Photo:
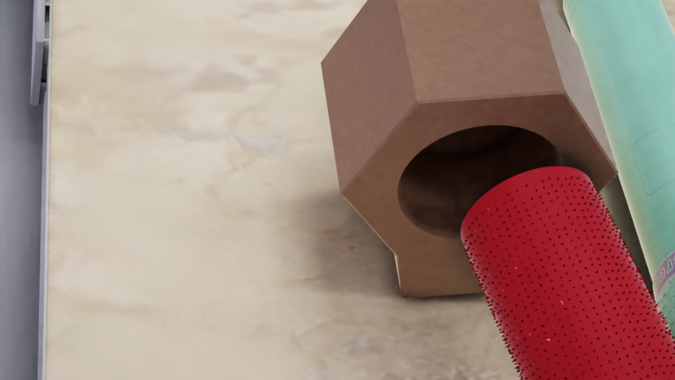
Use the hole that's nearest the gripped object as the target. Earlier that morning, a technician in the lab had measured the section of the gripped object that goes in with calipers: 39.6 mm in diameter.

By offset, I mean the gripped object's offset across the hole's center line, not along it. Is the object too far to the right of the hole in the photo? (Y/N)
Y
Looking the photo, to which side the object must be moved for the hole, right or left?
Left
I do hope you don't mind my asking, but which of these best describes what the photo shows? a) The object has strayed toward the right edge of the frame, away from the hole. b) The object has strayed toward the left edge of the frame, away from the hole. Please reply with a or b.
a
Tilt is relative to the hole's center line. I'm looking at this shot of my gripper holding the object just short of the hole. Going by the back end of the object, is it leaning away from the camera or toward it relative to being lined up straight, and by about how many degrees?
Away from the camera, 7°
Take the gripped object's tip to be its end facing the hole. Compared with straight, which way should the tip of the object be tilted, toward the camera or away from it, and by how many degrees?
Away from the camera, 7°
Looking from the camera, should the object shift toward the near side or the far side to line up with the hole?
Near side
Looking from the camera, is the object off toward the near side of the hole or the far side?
Far side
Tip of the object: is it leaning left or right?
Left.
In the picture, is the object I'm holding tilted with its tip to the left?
Yes
